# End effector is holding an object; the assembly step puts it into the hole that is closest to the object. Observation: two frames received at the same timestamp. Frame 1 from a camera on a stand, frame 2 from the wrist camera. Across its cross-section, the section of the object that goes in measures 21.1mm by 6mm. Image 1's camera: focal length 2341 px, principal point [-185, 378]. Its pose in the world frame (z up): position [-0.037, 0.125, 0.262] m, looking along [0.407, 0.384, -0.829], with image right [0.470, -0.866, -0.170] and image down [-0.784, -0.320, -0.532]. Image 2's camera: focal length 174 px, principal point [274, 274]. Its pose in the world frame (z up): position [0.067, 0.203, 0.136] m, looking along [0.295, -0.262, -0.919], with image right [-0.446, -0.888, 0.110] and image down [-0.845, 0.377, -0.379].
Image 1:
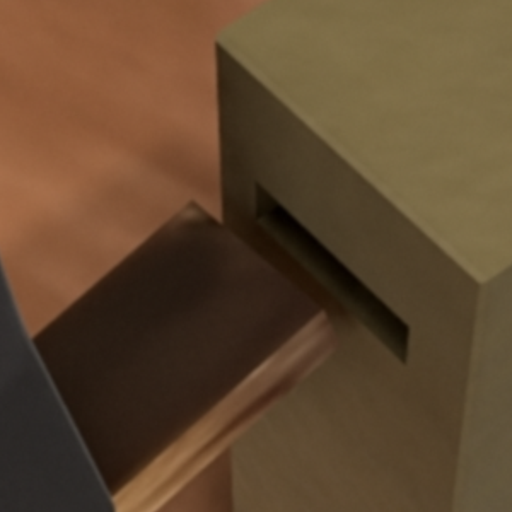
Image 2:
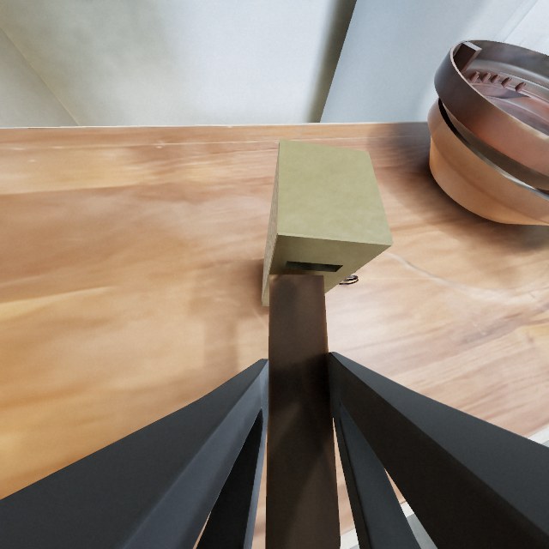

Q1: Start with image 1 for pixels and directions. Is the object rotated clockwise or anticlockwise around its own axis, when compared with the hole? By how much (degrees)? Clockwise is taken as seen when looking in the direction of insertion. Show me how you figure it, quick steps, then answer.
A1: Across its leading end, its midline runs from [201, 217] to [336, 323]
Matched to the hole, that would run from [196, 205] to [341, 335]
So it's rolled about 12° anticlockwise
Answer: Anticlockwise, 12°

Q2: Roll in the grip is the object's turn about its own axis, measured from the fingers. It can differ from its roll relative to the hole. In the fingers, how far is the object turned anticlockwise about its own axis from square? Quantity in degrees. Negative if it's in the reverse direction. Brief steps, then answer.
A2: Across its leading end, its midline runs from [201, 217] to [336, 323]
Square in the fingers, that would run from [202, 218] to [336, 322]
So it's rolled about 1° clockwise
Answer: -1

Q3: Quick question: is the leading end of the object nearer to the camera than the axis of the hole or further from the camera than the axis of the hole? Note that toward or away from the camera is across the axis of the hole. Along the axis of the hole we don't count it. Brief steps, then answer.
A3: Image 1: leading end at [267, 268], hole at [329, 271]
Image 2: leading end at [296, 275], hole at [312, 266]
Let g be the gap along the axis, d the offset away from image 1's camera, and s the offset downward in image 1
s ≈ -3.5 mm
In image 1 it looks 4.7 mm out along the axis: 0.93 g + 0.37 d = 4.7
In image 2 it looks -6.8 mm across the axis (right is positive): -0.74 d + 0.68 s = -6.8
Solving: g = 2.7 mm, d = 6.0 mm
Answer: Further

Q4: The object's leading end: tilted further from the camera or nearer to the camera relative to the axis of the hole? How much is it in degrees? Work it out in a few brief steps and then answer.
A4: If it were straight, the object would be seen about 69° from end-on
It's seen about 78° from end-on
Its back end leans 78 - 69 = 9° further from the camera, so its leading end points nearer to the camera
Answer: Nearer, 9°
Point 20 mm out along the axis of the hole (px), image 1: [159, 386]
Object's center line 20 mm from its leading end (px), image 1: [111, 404]
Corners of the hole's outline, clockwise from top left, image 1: [255, 179], [409, 326], [406, 366], [256, 220]
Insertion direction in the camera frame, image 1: [0.82, -0.54, 0.18]
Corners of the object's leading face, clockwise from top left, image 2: [269, 274], [323, 273], [321, 276], [271, 277]
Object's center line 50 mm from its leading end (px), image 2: [298, 418]
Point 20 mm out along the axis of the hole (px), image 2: [316, 318]
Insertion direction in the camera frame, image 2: [0.03, -0.92, 0.38]
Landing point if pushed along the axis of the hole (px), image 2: [295, 269]
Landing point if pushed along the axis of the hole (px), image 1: [288, 254]

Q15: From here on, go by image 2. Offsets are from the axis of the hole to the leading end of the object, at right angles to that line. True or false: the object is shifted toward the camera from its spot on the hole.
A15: False

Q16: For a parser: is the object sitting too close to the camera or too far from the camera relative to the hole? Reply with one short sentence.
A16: It is too far from the camera.
